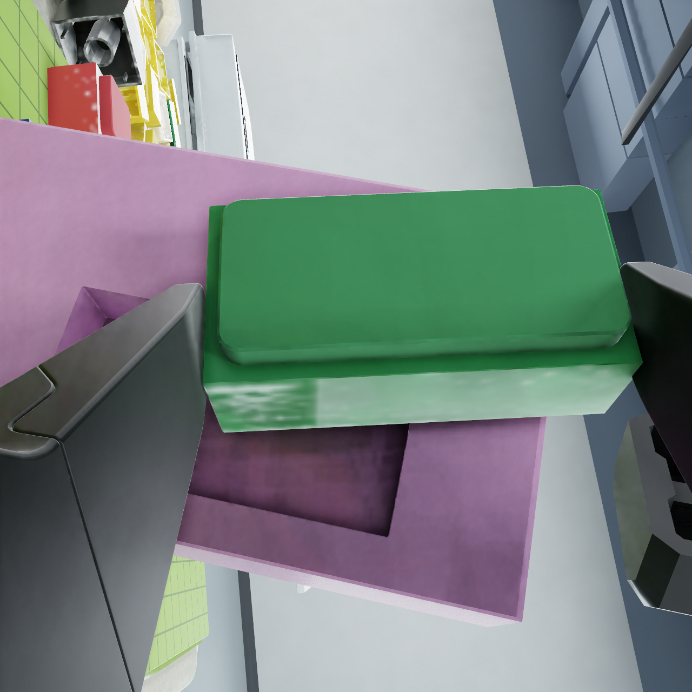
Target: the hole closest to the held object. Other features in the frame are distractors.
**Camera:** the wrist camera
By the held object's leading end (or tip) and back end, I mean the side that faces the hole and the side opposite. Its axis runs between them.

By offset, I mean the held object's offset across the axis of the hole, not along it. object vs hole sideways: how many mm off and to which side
33.4 mm, right
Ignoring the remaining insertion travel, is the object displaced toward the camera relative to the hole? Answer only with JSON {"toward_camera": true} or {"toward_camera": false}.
{"toward_camera": false}
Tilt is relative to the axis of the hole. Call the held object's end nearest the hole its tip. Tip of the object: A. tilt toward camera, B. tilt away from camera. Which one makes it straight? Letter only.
B
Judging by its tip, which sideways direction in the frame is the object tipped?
Left
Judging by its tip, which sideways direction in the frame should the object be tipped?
Right
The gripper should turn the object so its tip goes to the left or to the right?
So the tip goes to the right.
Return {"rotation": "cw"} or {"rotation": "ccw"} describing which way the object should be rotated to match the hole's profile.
{"rotation": "cw"}
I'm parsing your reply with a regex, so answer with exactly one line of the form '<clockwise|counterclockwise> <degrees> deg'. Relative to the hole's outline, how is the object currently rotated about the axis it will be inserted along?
counterclockwise 15 deg
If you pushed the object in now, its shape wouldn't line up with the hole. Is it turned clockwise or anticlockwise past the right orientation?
It's turned anticlockwise past it.
